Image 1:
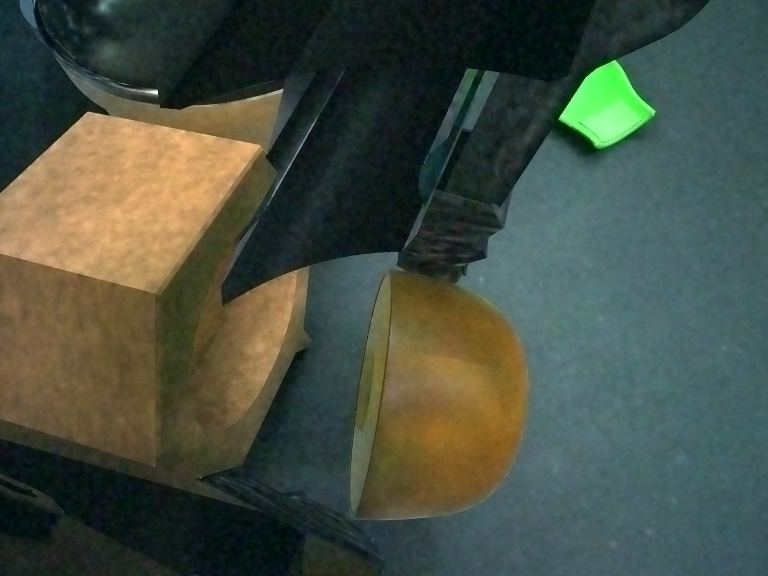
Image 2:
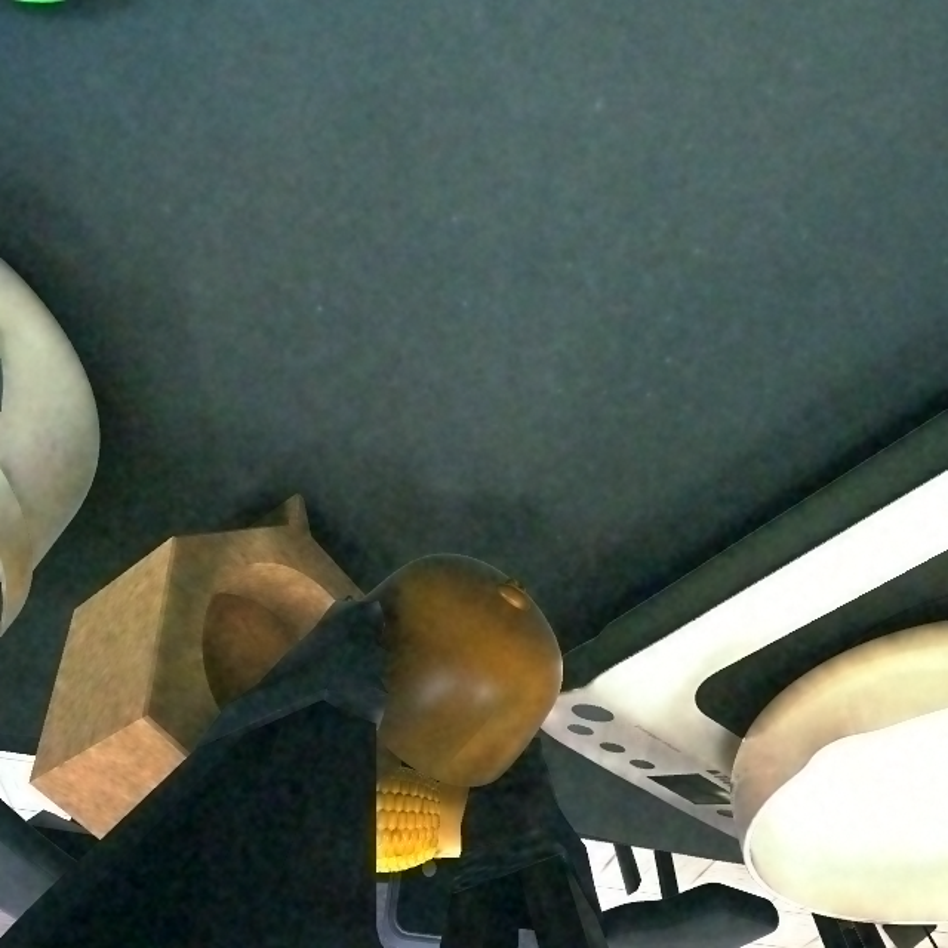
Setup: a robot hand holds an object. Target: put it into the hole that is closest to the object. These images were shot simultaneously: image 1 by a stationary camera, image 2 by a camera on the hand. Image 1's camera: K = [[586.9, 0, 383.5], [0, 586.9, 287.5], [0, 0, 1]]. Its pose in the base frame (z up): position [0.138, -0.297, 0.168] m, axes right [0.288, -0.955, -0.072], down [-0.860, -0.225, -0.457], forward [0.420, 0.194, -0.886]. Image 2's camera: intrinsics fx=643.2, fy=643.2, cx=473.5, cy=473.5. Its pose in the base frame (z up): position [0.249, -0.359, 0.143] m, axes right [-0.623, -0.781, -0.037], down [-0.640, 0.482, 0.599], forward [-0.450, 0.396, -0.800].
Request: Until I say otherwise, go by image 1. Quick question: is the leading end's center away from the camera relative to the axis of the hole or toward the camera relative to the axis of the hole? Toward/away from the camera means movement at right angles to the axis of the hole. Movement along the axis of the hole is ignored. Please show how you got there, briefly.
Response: Image 1: leading end at (362, 387), hole at (251, 323)
Image 2: leading end at (423, 690), hole at (296, 658)
Let g be the gap along the axis, d the offset away from image 1's camera, and s the offset downward in image 1
s ≈ 6.8 mm
In image 1 it looks 22.6 mm out along the axis: 0.92 g + 0.39 d - 0.01 s = 22.6
In image 2 it looks 18.5 mm across the axis (down is positive): -0.81 d + 0.59 s = 18.5
Solving: g = 32.2 mm, d = -17.9 mm
=> Toward

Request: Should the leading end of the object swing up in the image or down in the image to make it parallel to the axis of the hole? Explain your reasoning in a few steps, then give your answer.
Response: Leading end at (362, 387)
30 mm back along its center line: (516, 410)
If it were straight, that would be at (523, 431)
The difference has a component of 17.8 px up in the image
At about 5.52 px/mm, that's 17.8 / 5.52 = 3.2 mm
Its tail end leans asin(3.2 / 30) = 6° that way, so its leading end points down in the image
=> Up

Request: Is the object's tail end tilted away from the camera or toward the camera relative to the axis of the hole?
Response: Away
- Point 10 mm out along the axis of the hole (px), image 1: (292, 334)
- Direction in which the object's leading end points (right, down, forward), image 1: [-0.98, -0.16, -0.10]
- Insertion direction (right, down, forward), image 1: [-0.95, -0.23, 0.19]
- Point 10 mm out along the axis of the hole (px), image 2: (325, 642)
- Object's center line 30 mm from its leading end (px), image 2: (518, 594)
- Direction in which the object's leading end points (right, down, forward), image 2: [-0.64, 0.72, 0.27]
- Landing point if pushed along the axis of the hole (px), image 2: (318, 739)
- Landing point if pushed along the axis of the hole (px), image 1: (207, 345)
